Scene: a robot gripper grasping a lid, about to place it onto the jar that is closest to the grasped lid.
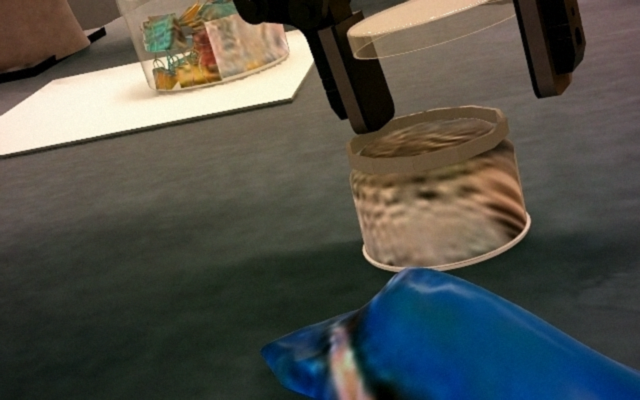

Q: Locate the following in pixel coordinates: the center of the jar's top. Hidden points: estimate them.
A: (424, 131)
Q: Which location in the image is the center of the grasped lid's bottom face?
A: (441, 27)
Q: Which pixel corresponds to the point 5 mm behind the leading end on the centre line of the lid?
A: (437, 12)
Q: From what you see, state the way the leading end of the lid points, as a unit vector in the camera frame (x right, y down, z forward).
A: [0.31, 0.92, 0.26]
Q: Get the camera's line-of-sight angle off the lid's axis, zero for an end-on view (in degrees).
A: 81.4 degrees
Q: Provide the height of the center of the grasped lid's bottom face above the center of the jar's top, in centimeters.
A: 2.94 cm
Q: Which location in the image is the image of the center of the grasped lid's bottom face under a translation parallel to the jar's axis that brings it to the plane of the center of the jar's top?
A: (458, 115)
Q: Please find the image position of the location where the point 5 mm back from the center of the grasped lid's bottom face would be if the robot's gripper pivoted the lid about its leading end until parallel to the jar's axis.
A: (438, 12)
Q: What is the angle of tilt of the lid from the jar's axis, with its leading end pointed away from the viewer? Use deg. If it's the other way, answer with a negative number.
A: -1.9
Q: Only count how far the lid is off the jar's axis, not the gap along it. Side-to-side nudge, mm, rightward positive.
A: -11.7 mm
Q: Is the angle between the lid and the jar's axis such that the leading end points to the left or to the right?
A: right
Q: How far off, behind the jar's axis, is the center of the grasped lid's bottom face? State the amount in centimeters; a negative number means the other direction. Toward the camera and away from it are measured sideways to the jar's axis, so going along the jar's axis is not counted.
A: 1.06
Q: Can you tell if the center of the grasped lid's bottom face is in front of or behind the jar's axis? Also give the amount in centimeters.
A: behind, 1.06 cm
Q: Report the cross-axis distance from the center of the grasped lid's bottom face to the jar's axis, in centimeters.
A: 1.58 cm
